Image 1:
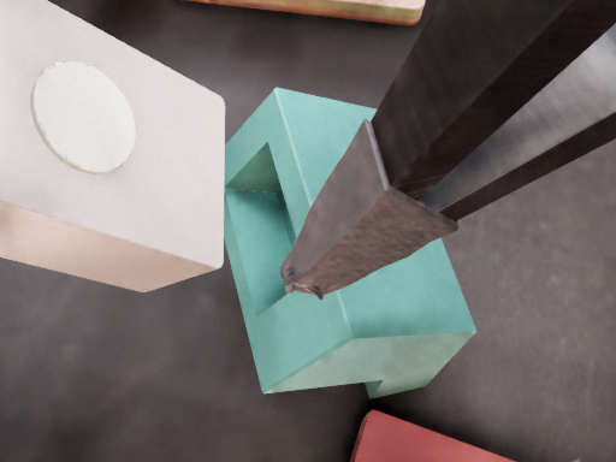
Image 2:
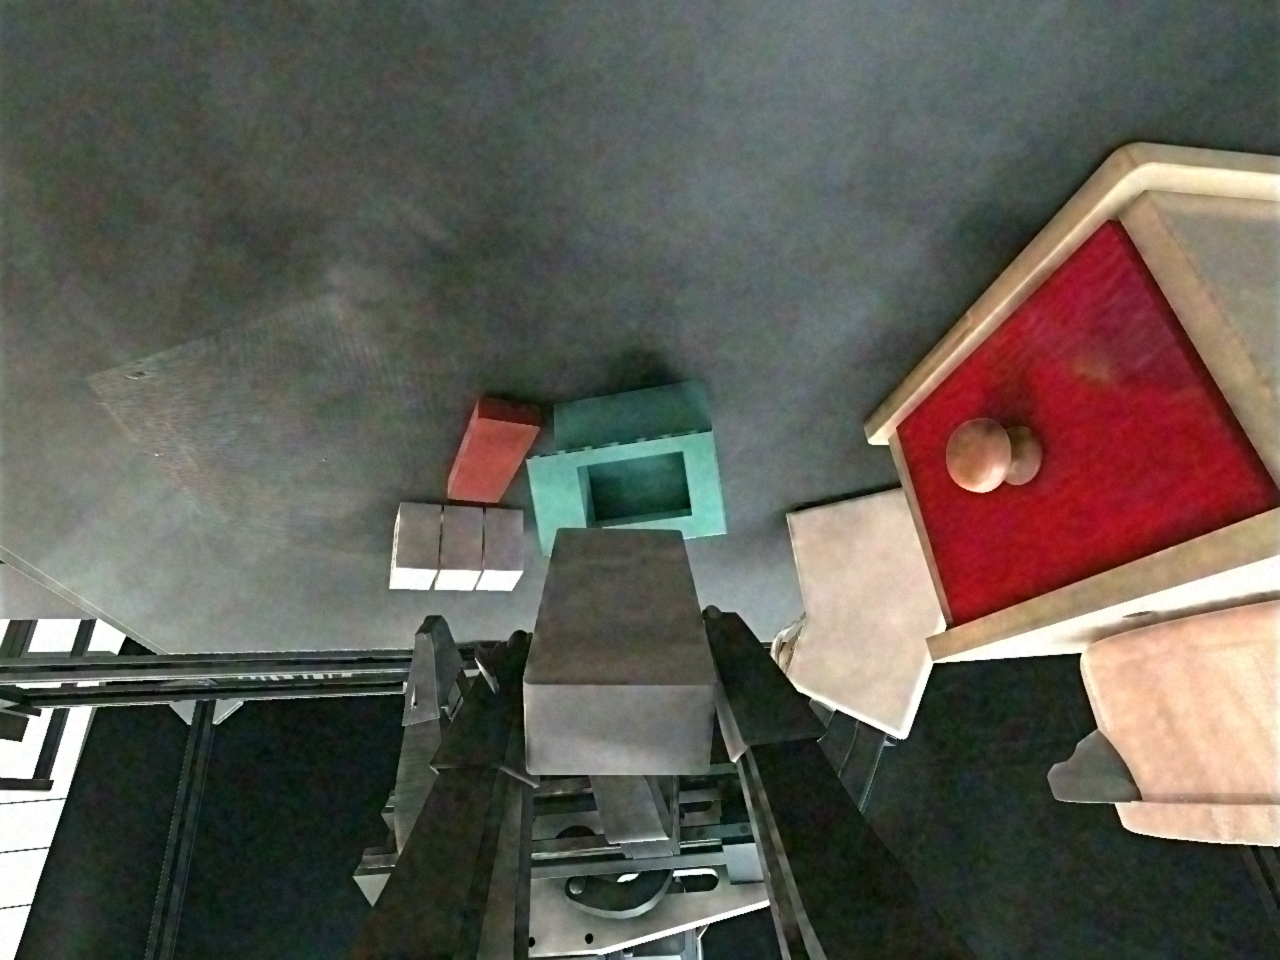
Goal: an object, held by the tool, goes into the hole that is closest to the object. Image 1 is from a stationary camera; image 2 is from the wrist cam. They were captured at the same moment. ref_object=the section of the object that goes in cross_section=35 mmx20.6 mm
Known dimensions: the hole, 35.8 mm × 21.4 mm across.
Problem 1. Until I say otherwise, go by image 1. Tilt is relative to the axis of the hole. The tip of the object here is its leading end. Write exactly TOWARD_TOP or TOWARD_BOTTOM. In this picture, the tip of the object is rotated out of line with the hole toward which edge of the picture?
TOWARD_BOTTOM
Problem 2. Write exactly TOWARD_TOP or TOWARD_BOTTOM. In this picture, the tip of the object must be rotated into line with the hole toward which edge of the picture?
TOWARD_TOP
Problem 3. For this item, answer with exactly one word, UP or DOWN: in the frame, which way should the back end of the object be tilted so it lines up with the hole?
DOWN
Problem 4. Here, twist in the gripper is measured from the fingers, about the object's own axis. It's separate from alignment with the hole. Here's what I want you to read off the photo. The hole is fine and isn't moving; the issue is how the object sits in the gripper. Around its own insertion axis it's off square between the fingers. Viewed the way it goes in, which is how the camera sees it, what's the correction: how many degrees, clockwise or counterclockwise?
10 degrees counterclockwise
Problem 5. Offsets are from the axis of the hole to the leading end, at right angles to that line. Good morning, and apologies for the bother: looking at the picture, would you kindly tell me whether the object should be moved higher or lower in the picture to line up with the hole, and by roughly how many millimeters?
Lower, by 6 mm
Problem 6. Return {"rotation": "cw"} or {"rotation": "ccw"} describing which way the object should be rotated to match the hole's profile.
{"rotation": "ccw"}
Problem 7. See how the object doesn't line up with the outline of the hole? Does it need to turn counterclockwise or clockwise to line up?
counterclockwise
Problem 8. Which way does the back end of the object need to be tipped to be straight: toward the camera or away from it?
The back end needs to be tipped away from the camera.
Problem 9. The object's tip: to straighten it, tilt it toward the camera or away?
Toward, by 9°.
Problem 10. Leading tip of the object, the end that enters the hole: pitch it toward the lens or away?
Toward the lens
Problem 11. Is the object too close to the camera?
Yes.
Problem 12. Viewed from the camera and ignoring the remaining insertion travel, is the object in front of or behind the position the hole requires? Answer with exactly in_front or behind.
in_front
